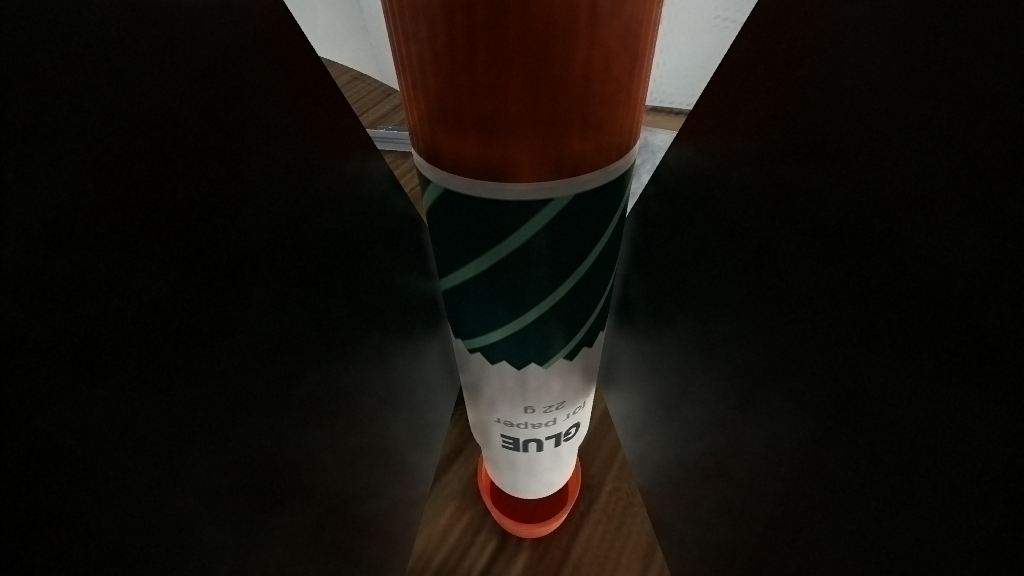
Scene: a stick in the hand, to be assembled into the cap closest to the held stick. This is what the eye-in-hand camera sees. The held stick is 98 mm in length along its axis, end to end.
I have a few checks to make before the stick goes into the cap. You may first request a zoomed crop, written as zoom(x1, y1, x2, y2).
zoom(260, 26, 810, 576)
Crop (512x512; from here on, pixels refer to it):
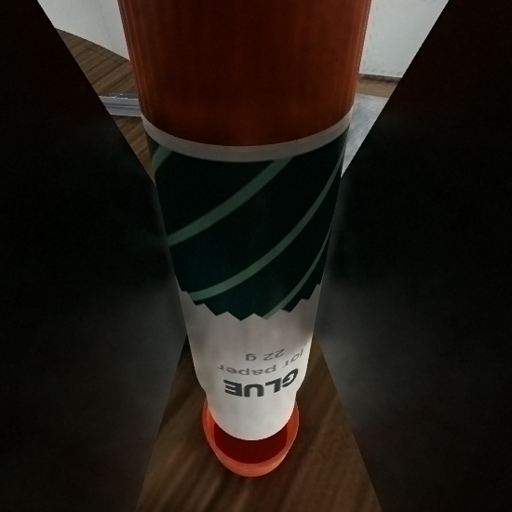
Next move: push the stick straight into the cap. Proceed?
No. Swing the stick's top 11° down in the image, pivoting on its bottom. Shift the stick 3.7 mm down in the image. Then push it straight in.
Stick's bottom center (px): (250, 394)
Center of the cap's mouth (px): (250, 413)
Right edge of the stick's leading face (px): (294, 394)
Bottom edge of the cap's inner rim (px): (251, 464)
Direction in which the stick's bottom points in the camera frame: [0.04, 0.73, 0.68]
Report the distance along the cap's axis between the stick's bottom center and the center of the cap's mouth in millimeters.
Can't tell exactly when looking along the axis: probably 0 to 12 mm. A side view would help.
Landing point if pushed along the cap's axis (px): (250, 399)
